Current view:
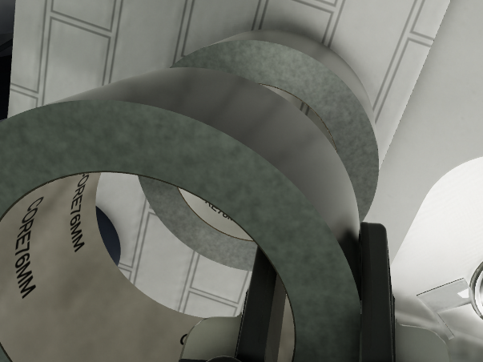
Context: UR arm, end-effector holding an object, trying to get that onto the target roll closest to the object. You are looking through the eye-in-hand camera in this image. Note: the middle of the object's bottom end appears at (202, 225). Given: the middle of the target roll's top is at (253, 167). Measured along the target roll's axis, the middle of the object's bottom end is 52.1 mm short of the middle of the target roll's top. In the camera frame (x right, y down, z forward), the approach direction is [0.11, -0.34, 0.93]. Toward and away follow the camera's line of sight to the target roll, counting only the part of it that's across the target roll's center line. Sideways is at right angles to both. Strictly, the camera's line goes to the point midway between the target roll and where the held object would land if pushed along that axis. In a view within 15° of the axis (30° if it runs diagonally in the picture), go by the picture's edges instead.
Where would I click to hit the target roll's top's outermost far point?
(198, 254)
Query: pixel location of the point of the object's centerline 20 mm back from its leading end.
(181, 257)
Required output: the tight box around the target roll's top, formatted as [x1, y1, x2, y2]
[133, 39, 378, 271]
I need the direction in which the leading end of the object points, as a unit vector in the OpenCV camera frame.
[0.11, -0.31, 0.94]
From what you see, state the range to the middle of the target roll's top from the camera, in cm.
20.1 cm
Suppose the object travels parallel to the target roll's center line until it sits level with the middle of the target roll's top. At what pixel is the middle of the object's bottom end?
(240, 168)
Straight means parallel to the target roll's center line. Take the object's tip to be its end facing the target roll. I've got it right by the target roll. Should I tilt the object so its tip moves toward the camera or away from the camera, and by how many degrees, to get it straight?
Tip toward the camera, 2°
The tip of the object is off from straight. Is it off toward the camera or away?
away
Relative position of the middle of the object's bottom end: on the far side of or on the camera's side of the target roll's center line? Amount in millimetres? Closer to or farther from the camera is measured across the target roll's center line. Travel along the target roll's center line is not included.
3.7 mm to the far side
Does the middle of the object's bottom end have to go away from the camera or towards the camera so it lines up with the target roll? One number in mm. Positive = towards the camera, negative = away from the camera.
3.7
